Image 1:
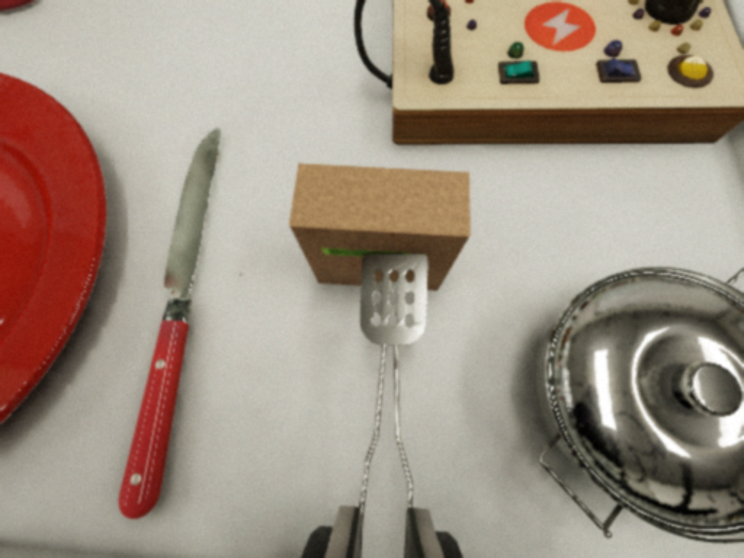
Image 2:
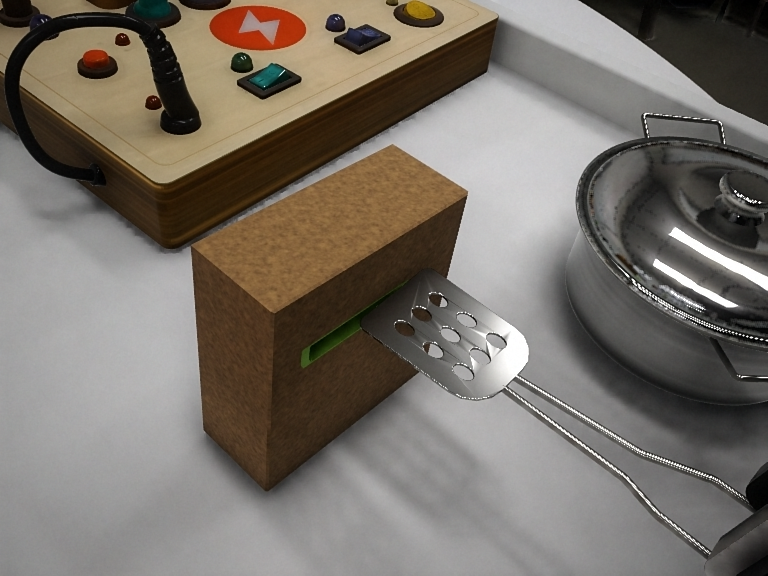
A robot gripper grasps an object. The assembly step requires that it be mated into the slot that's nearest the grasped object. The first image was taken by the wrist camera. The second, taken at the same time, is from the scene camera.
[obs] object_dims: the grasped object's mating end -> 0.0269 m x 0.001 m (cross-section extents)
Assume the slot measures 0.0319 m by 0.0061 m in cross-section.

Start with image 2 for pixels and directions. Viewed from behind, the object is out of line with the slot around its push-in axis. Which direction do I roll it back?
Clockwise

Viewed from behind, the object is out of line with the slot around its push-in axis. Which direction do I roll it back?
Clockwise

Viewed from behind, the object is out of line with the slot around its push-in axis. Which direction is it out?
Counterclockwise

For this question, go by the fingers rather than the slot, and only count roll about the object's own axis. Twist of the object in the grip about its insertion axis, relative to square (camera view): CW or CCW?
CCW

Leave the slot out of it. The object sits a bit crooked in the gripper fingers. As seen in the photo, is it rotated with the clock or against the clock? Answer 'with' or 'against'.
against

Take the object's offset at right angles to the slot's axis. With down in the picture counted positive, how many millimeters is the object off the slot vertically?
-10.9 mm

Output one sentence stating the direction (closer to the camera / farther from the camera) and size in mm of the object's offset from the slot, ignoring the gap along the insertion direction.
The object is 5.3 mm farther from the camera.

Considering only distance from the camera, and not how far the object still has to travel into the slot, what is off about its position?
It is too far from the camera

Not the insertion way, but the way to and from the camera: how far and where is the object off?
5.3 mm too far from the camera
